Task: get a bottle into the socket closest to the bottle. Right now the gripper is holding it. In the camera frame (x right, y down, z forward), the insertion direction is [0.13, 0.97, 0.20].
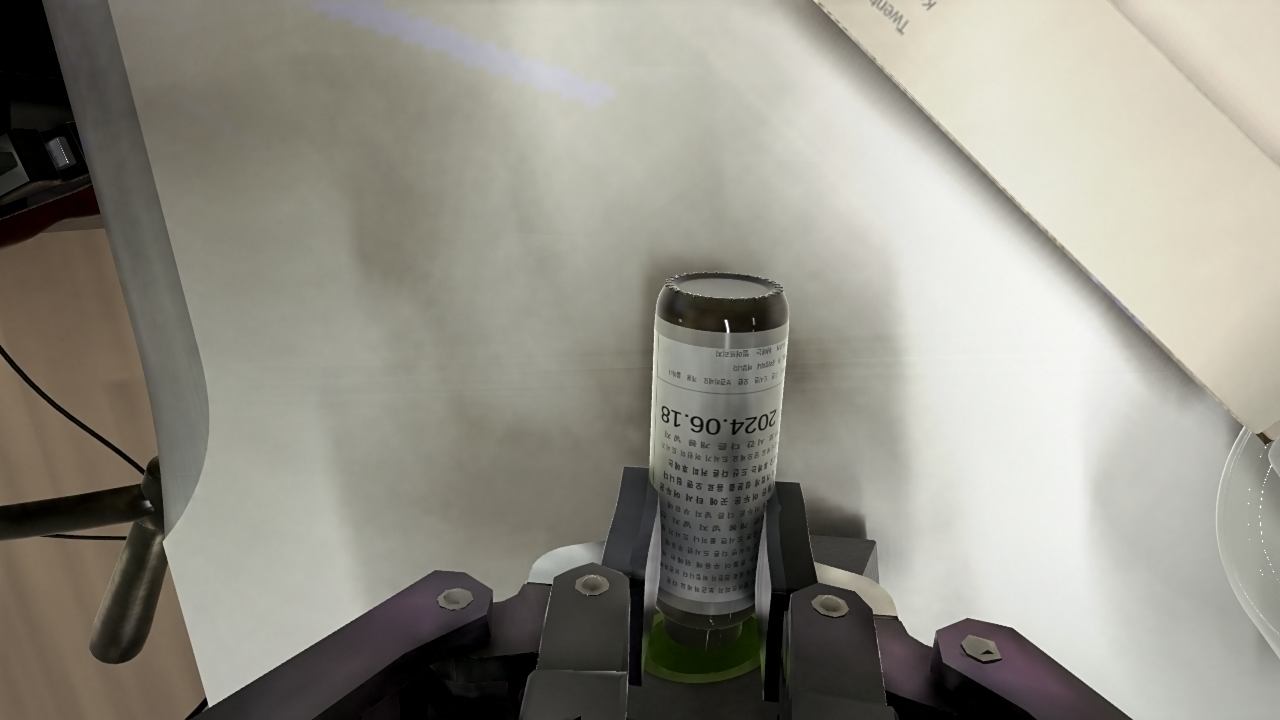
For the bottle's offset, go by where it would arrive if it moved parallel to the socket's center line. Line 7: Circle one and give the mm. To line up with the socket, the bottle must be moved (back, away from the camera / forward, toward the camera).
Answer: Back, away from the camera, 2 mm

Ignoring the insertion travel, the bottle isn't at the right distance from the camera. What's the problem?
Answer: It's too close to the camera.

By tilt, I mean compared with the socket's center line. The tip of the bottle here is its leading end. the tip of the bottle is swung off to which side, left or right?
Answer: left

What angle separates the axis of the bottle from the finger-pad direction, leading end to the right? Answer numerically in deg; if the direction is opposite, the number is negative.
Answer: 1

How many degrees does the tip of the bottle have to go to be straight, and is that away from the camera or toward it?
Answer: 7°, toward the camera

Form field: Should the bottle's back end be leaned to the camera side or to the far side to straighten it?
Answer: The back end should be leaned 7° to the far side.
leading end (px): (702, 624)
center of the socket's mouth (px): (704, 638)
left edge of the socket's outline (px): (644, 644)
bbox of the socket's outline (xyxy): [644, 606, 764, 674]
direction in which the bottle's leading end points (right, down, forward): [-0.03, 0.95, 0.32]
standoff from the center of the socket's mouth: 4 mm
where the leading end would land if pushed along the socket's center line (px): (704, 642)
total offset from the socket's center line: 2 mm
